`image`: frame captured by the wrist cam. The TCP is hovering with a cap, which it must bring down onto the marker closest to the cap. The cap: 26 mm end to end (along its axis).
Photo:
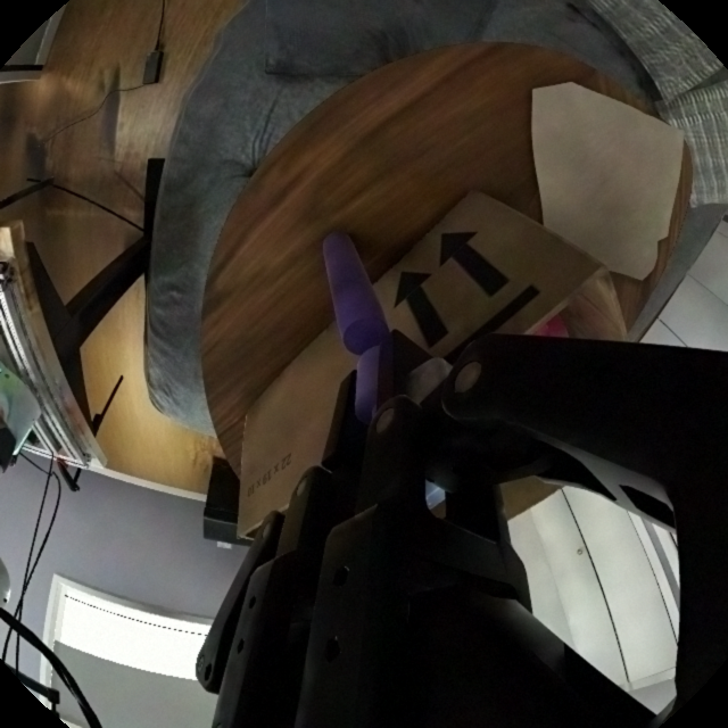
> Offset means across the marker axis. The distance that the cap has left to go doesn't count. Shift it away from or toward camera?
Toward

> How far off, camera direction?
6.5 mm too far from the camera.

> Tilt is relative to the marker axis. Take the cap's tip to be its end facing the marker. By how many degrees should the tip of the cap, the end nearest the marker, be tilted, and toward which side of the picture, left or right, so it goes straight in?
6° to the left

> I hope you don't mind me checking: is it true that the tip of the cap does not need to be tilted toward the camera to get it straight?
No

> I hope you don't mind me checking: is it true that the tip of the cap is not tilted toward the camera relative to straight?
Yes

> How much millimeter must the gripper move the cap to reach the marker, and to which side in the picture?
2.4 mm to the left

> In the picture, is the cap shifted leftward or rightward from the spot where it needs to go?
It's shifted rightward.
